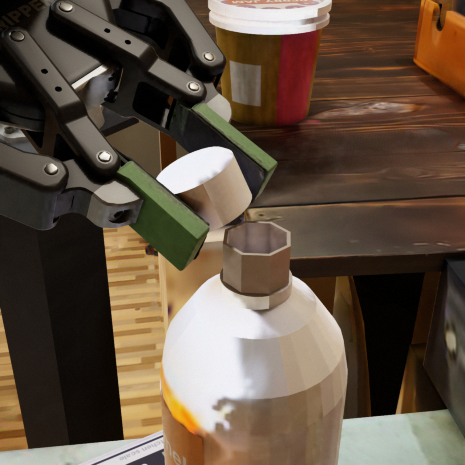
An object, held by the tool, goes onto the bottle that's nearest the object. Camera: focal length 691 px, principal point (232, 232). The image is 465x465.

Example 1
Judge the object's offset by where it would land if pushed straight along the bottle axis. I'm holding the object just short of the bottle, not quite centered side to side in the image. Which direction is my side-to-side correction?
Rightward.
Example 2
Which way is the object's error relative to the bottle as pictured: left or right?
Left
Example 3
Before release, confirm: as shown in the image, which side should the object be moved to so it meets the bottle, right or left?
Right
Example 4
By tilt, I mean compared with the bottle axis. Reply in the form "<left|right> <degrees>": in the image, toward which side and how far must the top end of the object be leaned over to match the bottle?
right 23.4
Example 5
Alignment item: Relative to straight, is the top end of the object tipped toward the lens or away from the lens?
The top end is tipped 2.1° away from the lens.
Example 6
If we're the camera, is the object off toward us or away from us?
away from us
